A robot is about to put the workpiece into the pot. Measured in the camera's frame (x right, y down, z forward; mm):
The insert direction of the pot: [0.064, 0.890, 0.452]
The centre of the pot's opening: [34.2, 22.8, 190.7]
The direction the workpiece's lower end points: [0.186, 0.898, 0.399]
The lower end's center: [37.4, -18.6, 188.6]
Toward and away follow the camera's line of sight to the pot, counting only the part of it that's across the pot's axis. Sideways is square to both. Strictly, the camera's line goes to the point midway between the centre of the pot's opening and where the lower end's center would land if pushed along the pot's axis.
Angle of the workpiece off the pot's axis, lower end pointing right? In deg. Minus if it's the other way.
7.5

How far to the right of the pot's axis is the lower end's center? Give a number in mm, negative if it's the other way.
2.6

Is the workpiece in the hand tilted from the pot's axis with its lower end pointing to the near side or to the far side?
near side

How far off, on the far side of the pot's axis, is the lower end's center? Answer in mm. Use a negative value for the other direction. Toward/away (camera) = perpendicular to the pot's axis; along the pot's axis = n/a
17.6
